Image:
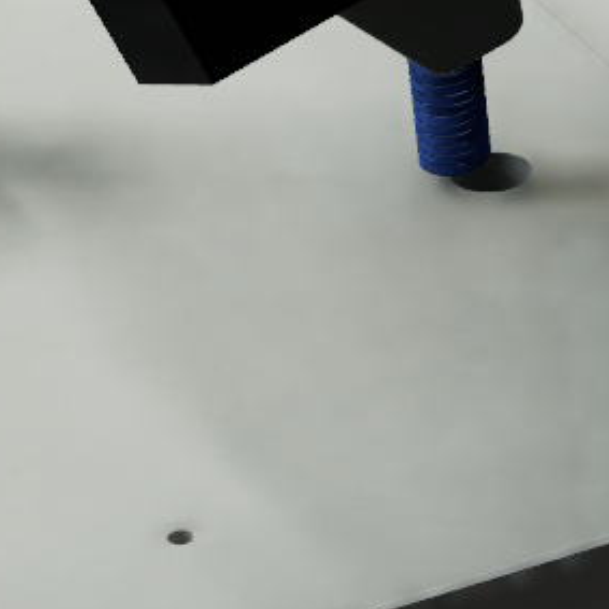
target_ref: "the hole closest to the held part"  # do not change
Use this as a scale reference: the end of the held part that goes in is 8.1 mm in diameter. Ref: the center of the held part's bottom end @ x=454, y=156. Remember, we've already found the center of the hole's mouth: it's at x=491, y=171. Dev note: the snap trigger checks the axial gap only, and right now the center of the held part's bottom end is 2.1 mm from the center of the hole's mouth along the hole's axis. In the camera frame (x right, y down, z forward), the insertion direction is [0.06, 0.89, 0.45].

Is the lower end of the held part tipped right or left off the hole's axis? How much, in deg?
right, 1°

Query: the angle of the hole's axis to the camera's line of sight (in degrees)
62°

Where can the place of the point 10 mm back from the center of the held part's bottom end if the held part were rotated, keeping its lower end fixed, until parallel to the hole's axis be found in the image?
x=448, y=74

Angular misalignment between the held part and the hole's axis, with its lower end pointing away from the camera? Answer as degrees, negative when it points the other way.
+6

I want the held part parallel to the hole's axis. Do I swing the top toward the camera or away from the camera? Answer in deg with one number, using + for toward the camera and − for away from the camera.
-6

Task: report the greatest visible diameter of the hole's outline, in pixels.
82 px

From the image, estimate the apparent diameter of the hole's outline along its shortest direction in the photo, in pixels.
38 px

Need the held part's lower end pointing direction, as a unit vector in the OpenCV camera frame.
[0.08, 0.83, 0.55]

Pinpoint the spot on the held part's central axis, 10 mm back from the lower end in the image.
x=446, y=79

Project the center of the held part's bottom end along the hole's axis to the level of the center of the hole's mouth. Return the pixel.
x=456, y=172

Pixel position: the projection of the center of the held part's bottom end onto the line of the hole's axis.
x=490, y=154
